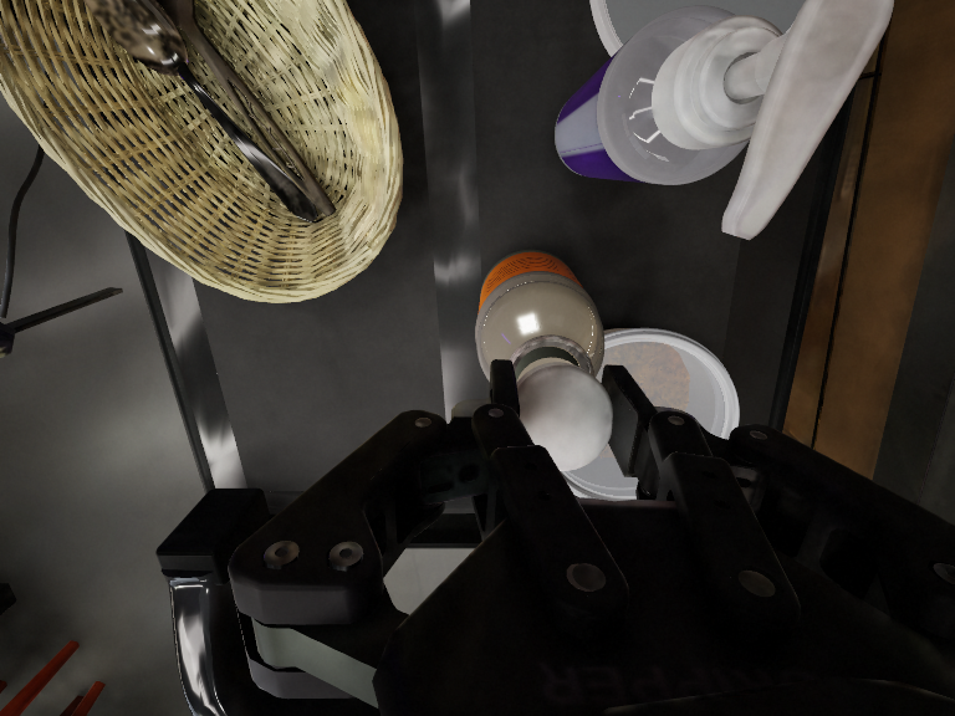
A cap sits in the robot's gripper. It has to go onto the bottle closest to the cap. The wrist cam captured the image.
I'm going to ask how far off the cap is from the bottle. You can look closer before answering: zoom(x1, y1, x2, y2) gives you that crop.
zoom(470, 310, 650, 490)
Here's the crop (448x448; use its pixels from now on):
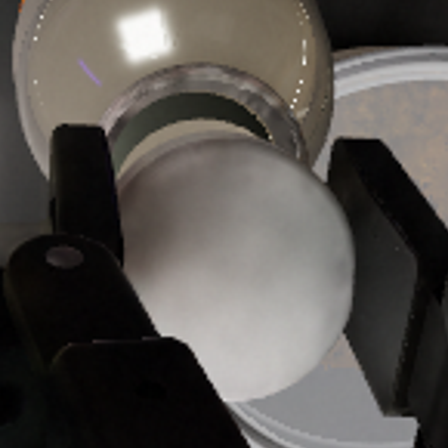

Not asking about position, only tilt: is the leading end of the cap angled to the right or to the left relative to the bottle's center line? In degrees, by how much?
4.8° left

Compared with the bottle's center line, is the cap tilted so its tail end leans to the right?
yes

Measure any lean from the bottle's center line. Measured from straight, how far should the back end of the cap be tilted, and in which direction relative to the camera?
15.3°, away from the camera

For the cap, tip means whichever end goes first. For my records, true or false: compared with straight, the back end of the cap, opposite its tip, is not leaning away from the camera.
True
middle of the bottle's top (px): (200, 179)
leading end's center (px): (216, 258)
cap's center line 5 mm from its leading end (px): (221, 266)
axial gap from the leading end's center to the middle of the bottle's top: 0.0243 m
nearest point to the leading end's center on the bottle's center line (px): (218, 253)
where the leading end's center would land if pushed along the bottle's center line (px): (199, 184)
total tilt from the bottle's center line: 16.1°
